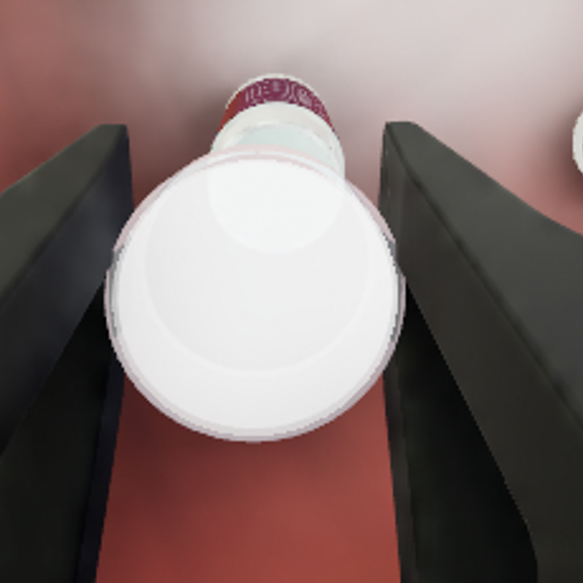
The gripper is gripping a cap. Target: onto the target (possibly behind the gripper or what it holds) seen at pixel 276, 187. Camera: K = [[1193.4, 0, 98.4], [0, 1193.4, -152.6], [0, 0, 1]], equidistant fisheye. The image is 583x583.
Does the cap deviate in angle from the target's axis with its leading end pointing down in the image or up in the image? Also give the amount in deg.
down, 6 degrees
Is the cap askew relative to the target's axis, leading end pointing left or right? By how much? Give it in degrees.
0 degrees
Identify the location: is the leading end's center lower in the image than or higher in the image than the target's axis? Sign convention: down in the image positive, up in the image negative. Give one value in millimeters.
-5
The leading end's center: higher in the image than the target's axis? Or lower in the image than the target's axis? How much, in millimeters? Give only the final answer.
higher, 5 mm
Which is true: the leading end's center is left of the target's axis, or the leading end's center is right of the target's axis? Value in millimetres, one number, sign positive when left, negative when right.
2
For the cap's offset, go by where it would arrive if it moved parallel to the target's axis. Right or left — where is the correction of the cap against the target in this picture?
Right
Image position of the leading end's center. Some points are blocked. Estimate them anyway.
(256, 263)
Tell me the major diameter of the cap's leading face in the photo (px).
243 px
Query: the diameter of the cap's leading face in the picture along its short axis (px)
235 px
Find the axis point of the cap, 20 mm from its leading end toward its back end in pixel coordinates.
(255, 291)
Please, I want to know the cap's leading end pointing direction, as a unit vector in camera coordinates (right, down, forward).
[0.14, 0.22, 0.97]
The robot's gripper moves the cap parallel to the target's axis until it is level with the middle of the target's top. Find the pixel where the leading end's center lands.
(263, 160)
